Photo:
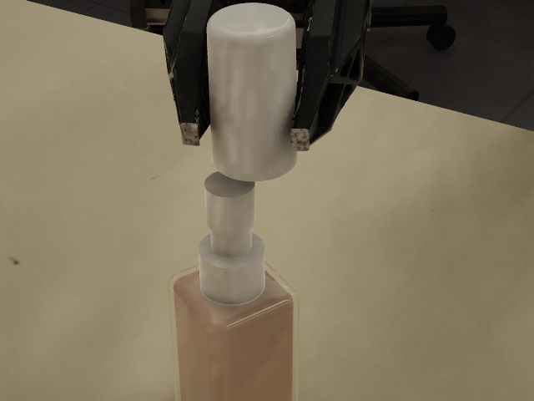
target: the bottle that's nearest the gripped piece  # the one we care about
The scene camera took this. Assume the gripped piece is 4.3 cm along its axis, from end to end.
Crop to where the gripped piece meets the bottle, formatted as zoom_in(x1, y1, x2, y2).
zoom_in(160, 20, 460, 320)
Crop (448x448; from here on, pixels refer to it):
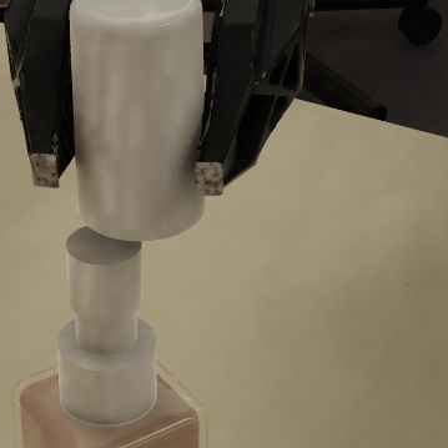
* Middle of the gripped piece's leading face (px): [141, 206]
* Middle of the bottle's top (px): [103, 240]
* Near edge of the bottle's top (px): [103, 261]
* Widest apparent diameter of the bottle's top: 76 px
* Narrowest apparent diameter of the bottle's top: 41 px
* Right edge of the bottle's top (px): [142, 239]
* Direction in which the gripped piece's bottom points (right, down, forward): [0.02, 0.83, 0.56]
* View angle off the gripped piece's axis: 58 degrees
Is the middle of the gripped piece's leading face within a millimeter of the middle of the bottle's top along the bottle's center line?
No
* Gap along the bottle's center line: 7.5 mm
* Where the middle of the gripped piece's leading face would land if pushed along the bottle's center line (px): [142, 240]
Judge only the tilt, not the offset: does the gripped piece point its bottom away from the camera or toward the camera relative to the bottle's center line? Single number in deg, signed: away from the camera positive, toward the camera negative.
0
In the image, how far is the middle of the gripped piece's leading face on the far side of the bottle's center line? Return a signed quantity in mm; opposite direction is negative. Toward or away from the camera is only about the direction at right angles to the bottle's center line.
-0.3
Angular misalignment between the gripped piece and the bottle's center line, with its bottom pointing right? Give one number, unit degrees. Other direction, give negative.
1
